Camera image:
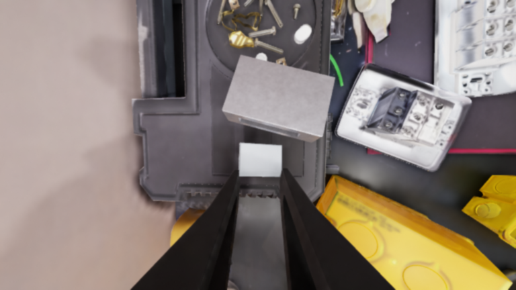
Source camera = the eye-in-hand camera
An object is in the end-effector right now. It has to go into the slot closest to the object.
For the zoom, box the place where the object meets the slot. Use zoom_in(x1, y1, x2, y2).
zoom_in(190, 80, 320, 210)
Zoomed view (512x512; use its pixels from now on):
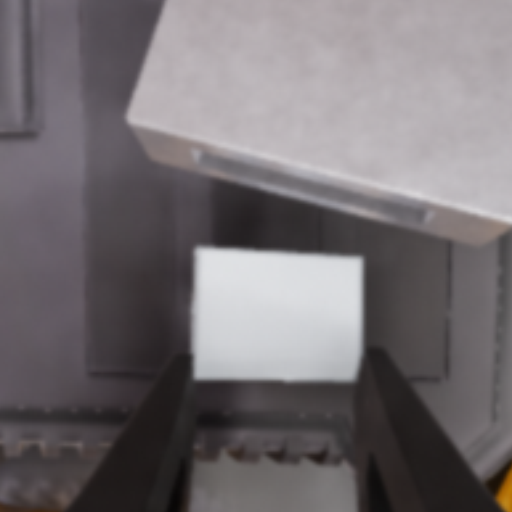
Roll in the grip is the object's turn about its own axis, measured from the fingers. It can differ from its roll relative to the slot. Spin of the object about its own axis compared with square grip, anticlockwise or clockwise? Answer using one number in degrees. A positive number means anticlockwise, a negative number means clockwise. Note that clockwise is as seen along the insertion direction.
-13
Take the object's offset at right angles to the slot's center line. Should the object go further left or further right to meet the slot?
right
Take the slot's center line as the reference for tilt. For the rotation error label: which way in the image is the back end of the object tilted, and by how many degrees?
Right, 14°
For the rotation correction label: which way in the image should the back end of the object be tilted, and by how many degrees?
Left, 14°
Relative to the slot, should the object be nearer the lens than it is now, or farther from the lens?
Nearer
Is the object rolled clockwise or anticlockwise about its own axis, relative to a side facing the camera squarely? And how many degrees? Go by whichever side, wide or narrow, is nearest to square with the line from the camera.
Clockwise, 14°
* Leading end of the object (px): [280, 253]
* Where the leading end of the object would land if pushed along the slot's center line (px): [290, 220]
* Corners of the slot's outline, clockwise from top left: [190, 148], [436, 213], [423, 225], [197, 165]
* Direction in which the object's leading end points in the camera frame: [0.03, -0.99, 0.14]
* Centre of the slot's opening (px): [310, 187]
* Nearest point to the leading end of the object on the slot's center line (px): [299, 229]
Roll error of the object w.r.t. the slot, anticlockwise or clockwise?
Clockwise
